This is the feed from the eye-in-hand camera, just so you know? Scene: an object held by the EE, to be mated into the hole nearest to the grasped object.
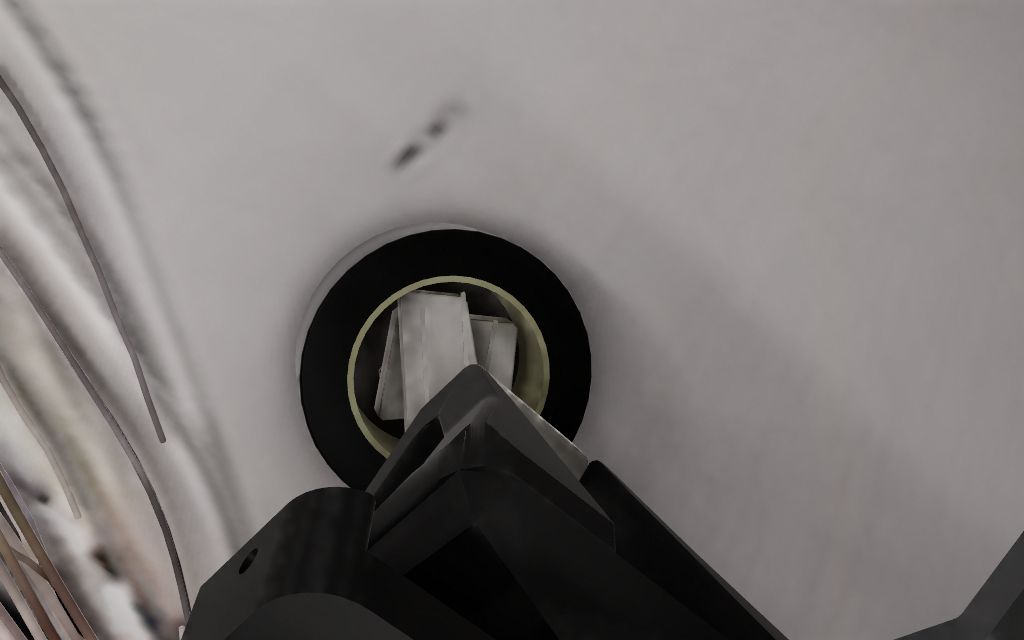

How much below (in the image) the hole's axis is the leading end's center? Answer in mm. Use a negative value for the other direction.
10.6

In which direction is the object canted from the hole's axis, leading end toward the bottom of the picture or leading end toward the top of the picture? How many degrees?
up, 3°

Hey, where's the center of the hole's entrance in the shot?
(450, 377)

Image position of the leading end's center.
(498, 452)

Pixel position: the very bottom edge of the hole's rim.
(451, 471)

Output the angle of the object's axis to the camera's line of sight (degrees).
23°

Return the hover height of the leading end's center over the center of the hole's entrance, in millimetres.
17.0 mm

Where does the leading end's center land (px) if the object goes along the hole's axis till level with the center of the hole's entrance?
(479, 430)

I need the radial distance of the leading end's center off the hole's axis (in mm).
12.1 mm
